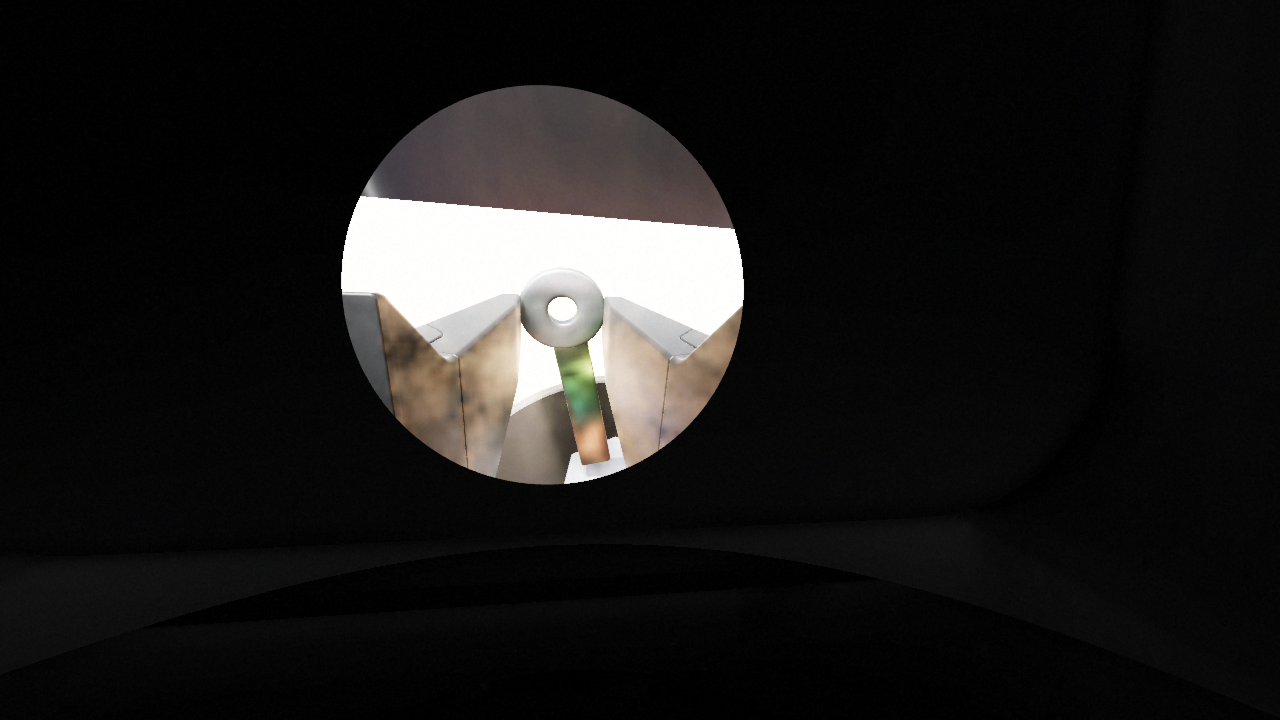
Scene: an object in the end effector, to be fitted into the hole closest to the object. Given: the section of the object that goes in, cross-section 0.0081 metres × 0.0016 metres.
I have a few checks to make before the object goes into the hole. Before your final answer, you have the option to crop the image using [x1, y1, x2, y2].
[540, 370, 690, 520]
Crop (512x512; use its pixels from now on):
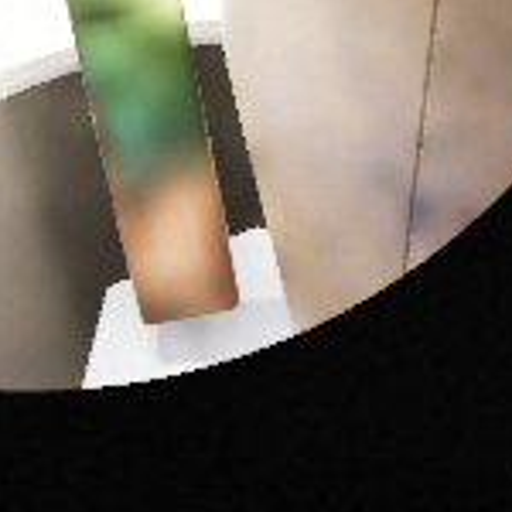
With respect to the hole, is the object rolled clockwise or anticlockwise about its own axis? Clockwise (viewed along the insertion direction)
Anticlockwise
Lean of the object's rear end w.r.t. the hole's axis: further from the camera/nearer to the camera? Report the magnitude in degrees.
3° nearer
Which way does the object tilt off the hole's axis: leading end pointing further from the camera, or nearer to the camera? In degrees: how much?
3° further
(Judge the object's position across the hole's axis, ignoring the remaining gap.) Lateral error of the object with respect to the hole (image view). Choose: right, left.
Left
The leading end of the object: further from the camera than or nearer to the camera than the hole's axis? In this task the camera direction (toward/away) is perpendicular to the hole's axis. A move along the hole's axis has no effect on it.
Further
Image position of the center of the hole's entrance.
x=242, y=329
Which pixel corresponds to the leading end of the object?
x=192, y=316
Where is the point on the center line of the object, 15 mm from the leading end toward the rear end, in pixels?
x=158, y=164
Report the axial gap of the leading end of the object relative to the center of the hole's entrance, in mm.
0.5
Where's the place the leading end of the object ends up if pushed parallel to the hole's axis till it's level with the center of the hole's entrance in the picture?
x=193, y=320
